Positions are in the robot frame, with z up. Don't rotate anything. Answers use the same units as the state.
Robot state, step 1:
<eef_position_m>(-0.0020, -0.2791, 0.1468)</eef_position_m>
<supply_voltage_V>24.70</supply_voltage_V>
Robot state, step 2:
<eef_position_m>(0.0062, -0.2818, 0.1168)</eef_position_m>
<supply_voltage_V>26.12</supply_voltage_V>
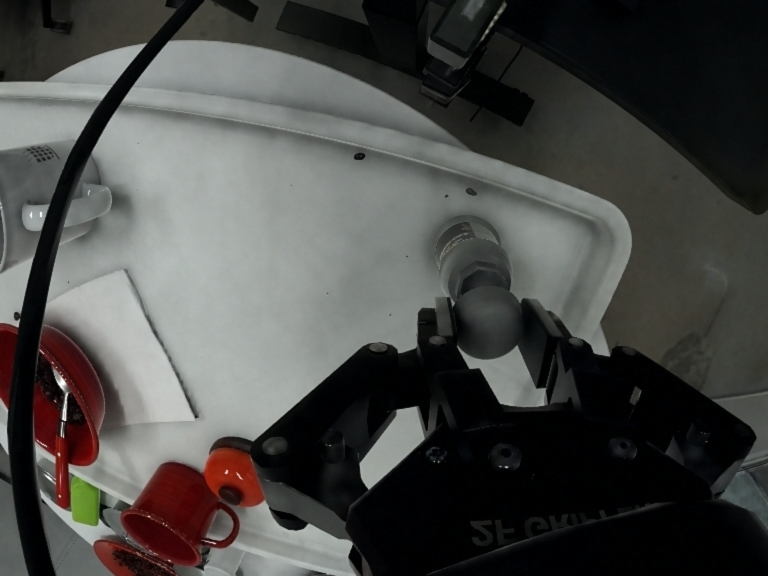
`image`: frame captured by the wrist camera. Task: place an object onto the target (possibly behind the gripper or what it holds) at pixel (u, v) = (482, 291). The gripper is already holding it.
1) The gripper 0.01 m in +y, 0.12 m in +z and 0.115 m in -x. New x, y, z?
(-0.1088, -0.2718, 0.2368)
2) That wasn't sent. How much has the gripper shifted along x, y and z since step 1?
(0.0082, -0.0027, -0.0300)
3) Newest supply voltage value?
26.12 V
